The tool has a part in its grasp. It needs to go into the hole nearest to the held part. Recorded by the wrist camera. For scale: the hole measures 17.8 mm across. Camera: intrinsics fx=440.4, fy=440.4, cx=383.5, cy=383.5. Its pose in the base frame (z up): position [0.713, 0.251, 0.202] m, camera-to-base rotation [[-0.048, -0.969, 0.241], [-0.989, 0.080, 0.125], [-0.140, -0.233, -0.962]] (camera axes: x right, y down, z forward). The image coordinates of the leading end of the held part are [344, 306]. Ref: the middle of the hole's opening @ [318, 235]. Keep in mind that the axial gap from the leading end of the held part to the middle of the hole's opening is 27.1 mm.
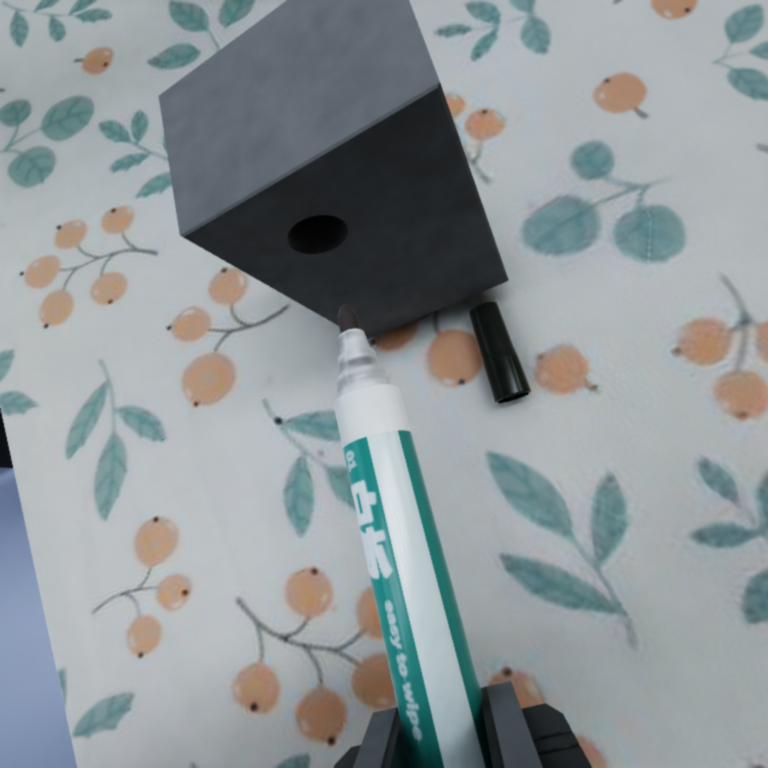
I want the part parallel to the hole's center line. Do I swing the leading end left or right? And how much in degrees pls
Left, 1 deg
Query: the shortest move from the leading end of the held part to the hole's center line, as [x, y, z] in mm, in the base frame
[-0.6, 3.0, -6.5]
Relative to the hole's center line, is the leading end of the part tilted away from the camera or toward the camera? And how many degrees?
Away, 4 deg
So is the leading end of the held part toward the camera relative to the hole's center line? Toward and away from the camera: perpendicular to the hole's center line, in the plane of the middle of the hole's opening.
Yes
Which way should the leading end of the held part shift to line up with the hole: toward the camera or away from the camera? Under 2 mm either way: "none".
Away
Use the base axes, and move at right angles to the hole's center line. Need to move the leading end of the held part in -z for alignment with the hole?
Yes
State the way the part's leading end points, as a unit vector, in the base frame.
[0.98, 0.20, -0.08]
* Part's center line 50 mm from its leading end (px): [391, 498]
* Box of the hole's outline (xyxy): [287, 215, 348, 254]
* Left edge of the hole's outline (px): [288, 242]
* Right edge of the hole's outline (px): [348, 228]
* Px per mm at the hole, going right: 3.4
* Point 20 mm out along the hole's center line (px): [333, 296]
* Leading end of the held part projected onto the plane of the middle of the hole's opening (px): [322, 219]
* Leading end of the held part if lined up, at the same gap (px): [339, 318]
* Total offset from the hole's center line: 7.2 mm
